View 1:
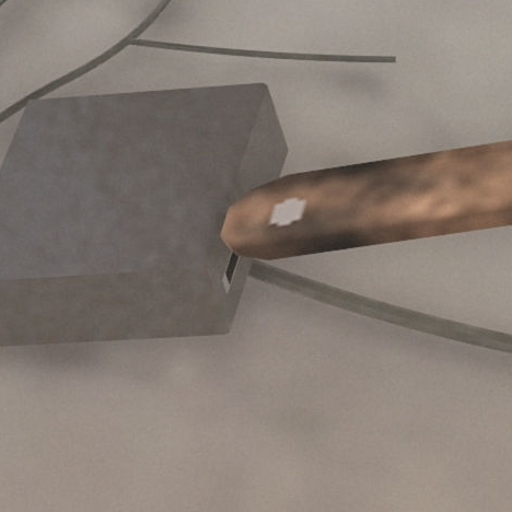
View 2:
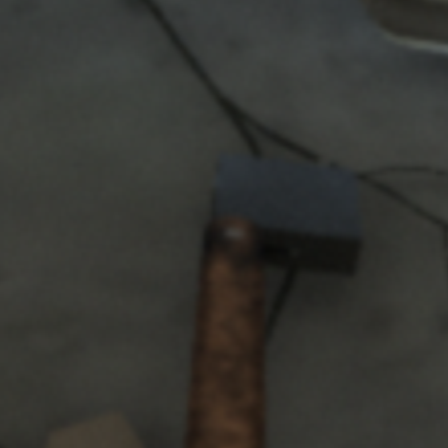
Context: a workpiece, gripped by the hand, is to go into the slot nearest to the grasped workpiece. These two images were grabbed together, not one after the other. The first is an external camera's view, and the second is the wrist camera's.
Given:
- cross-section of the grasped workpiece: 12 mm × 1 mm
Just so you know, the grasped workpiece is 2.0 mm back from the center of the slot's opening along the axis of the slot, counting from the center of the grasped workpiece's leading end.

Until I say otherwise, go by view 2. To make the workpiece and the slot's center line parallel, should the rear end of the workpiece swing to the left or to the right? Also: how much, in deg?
0°

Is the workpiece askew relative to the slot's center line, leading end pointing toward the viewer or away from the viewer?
away

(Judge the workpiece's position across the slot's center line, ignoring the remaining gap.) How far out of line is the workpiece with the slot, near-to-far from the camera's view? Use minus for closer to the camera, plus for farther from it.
-8.2 mm

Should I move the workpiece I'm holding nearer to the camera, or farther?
I should move it farther.

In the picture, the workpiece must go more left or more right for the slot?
More right

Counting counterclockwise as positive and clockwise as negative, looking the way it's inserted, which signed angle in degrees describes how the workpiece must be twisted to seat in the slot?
-2°
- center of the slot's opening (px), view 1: (240, 239)
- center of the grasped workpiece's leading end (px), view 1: (226, 224)
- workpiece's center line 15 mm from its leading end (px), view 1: (357, 205)
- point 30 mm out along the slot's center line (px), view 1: (509, 223)
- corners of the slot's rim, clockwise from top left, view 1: (250, 195), (255, 207), (229, 285), (225, 273)
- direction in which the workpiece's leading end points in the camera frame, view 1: [-0.92, 0.12, 0.36]
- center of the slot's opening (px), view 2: (261, 248)
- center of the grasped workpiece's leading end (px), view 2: (235, 219)
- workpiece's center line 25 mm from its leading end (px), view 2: (232, 279)
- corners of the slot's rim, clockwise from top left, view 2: (231, 241), (292, 249), (291, 255), (230, 248)
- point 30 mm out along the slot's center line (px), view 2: (260, 337)
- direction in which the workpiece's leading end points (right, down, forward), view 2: [-0.15, -0.38, 0.91]
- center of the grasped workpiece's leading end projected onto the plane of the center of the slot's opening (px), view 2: (235, 214)
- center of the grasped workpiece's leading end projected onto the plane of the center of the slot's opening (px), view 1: (208, 225)

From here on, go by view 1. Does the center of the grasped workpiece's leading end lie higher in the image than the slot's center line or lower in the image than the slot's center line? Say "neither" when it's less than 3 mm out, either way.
neither

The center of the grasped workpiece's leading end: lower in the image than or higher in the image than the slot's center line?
higher
